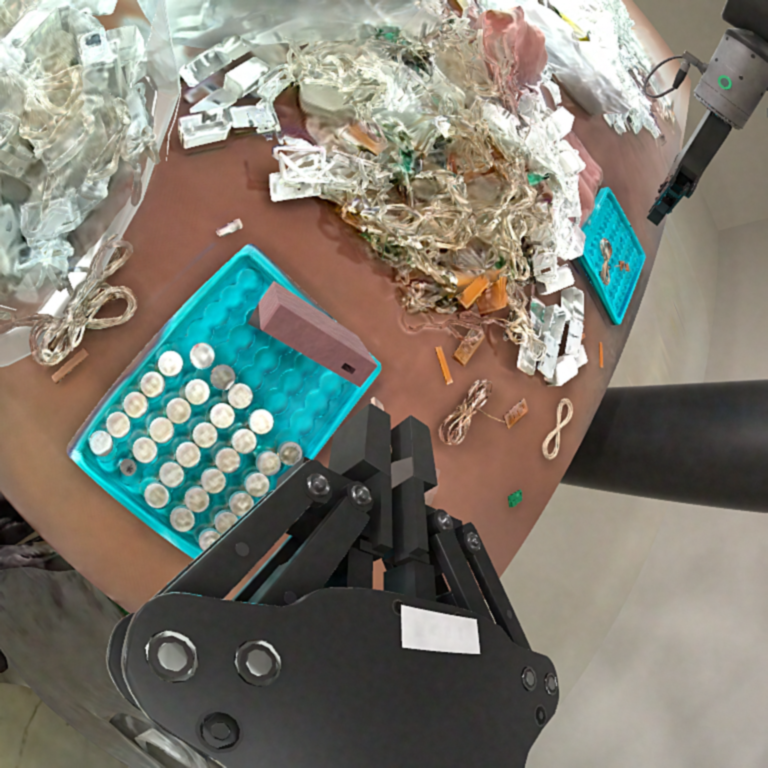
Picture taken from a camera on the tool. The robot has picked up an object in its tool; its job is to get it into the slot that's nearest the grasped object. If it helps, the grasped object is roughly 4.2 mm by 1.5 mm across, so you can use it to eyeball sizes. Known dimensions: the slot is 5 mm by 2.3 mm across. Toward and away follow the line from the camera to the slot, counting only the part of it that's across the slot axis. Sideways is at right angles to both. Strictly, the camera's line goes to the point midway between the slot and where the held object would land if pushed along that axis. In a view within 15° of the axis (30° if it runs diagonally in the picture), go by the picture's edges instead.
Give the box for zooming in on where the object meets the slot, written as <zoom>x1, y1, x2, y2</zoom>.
<zoom>310, 340, 410, 440</zoom>
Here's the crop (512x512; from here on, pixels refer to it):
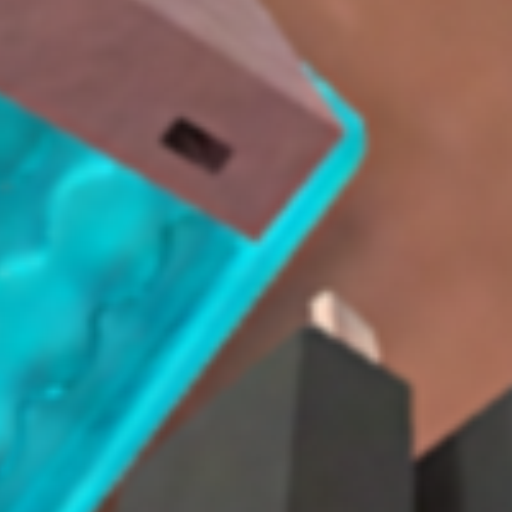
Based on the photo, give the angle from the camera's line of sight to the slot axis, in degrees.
31 deg
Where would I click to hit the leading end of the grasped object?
[342, 316]
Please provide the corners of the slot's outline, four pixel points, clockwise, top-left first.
[178, 115], [236, 150], [215, 176], [157, 142]
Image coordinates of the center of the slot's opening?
[197, 146]
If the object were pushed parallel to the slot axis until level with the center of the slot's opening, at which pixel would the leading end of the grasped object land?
[251, 157]
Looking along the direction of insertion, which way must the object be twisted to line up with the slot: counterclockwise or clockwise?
counterclockwise
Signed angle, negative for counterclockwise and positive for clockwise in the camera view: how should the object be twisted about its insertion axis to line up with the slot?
-10°
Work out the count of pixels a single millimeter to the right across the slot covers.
15.3
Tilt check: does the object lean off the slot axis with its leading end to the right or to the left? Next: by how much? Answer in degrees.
Can't tell exactly from this view: probably between 20 deg left and 17 deg right. I'd look again from closer, or from another side.
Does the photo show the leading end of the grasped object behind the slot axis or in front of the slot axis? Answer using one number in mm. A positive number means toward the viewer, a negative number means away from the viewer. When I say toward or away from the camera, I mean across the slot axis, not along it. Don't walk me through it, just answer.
-2.7
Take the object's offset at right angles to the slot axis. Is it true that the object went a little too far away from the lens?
Yes
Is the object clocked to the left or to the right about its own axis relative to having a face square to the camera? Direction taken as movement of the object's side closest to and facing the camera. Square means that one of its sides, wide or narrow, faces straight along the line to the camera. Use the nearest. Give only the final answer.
Left
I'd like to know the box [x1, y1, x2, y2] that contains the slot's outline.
[157, 115, 236, 176]
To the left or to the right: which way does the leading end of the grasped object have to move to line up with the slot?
Left
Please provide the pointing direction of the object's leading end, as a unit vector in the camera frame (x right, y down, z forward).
[-0.12, -0.53, 0.84]
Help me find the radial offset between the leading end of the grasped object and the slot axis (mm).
3.9 mm
